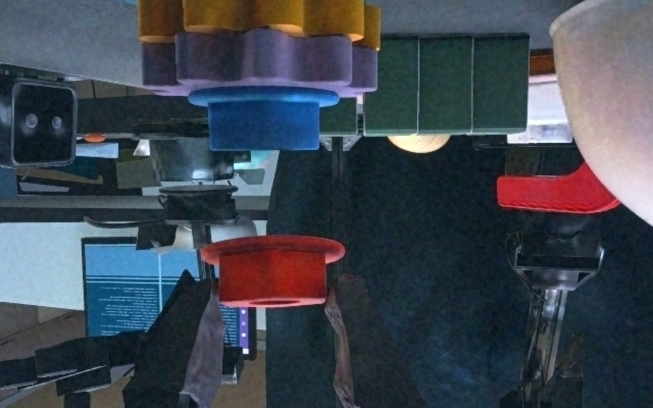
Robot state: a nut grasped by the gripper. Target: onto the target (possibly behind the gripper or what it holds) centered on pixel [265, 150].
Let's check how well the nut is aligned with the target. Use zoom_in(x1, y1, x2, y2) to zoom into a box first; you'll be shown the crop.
zoom_in(170, 80, 400, 310)
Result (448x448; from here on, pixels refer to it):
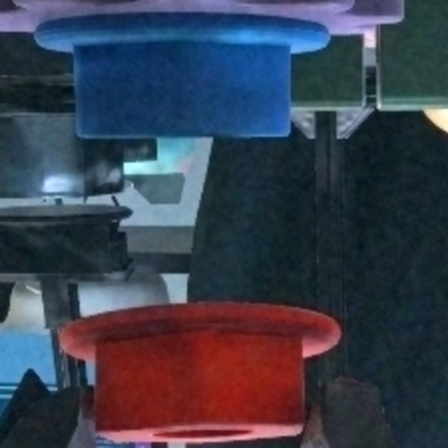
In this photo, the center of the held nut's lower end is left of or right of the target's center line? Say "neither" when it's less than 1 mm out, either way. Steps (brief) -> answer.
Leading end at [202, 329], target at [186, 137]
Gap along the axis ≈ 23.9 mm
Pushed straight on, it lands at [197, 137]
Its miss has a component of 11.5 px right
Scale that way ≈ 8.29 px/mm
Offset = 11.5 / 8.29 = 1.4 mm
Answer: Right
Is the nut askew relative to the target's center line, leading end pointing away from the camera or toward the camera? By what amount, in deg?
21° away
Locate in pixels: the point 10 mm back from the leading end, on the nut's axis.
[203, 409]
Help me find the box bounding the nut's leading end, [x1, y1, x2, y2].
[59, 299, 340, 351]
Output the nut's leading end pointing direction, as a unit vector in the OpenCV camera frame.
[-0.04, -0.96, 0.26]
